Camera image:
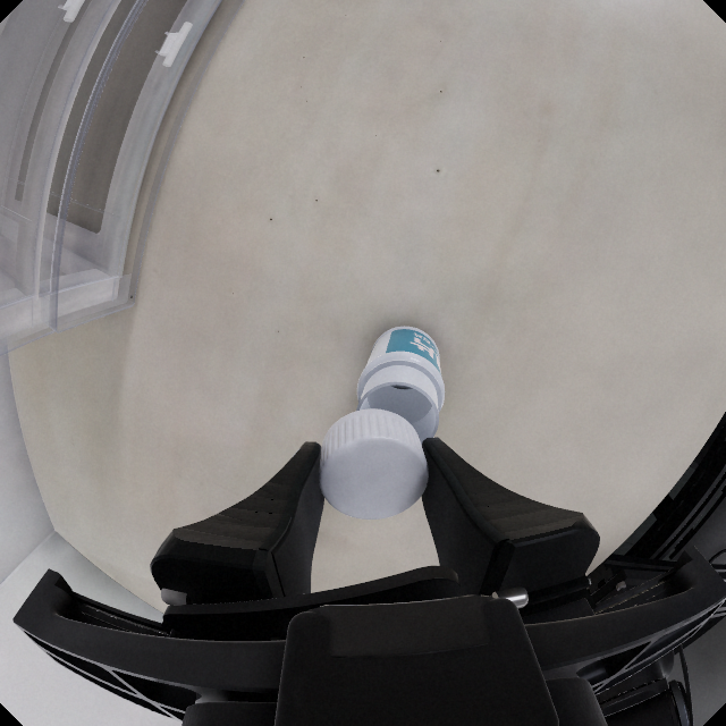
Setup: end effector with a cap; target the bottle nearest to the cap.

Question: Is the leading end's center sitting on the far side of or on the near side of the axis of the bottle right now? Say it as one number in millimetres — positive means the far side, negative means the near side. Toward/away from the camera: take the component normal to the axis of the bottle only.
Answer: 10
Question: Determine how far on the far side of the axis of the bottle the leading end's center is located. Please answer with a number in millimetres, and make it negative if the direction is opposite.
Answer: 10
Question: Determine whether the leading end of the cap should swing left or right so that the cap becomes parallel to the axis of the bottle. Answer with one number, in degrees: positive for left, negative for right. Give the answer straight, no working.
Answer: -11
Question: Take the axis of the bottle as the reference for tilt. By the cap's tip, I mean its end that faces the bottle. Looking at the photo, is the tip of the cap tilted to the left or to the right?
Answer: To the left.
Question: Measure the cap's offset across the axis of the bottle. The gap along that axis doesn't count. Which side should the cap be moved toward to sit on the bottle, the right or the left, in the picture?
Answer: right
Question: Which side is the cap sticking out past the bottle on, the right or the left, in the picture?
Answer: left
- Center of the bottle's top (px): x=397, y=420
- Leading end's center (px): x=370, y=451
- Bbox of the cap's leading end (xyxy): [321, 408, 419, 488]
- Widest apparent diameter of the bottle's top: 83 px
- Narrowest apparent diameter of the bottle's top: 72 px
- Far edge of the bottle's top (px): x=389, y=454
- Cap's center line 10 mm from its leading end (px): x=372, y=468
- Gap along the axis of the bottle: 8 mm
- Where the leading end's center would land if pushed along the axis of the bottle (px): x=373, y=439
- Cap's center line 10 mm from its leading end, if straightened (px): x=366, y=468
